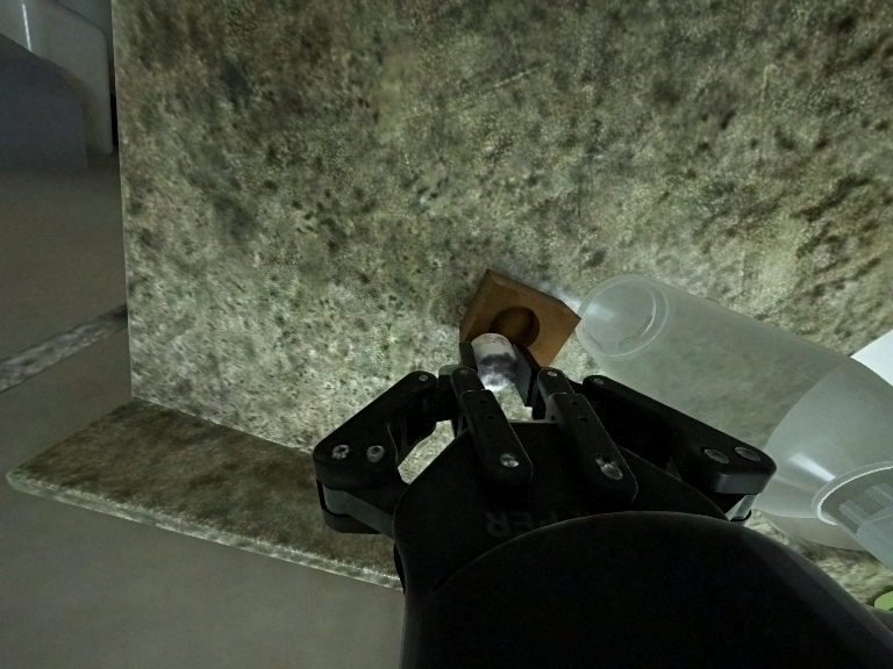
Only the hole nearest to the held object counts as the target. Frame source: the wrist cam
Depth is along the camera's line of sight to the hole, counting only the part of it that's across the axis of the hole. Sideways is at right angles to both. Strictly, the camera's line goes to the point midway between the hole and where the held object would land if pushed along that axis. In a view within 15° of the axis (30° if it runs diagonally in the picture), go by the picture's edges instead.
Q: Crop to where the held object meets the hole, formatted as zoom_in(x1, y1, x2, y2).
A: zoom_in(400, 220, 570, 390)
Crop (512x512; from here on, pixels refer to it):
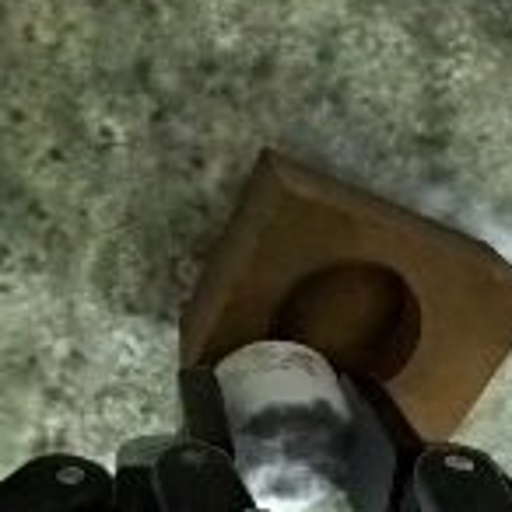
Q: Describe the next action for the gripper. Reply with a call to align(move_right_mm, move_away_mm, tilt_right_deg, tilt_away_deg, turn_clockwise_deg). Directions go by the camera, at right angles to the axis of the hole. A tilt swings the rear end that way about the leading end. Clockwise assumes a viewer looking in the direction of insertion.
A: align(18.9, -8.3, 0, -5, 0)
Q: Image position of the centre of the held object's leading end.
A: (270, 399)
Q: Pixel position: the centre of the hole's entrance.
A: (344, 330)
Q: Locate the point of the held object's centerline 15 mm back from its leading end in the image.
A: (281, 442)
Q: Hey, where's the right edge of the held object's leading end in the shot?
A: (336, 378)
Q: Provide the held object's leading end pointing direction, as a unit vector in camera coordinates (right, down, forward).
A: [-0.01, -0.49, 0.87]
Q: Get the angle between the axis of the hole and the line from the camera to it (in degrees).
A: 27°
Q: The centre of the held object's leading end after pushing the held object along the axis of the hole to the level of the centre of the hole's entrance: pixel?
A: (268, 391)
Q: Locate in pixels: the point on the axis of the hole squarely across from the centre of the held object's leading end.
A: (347, 337)
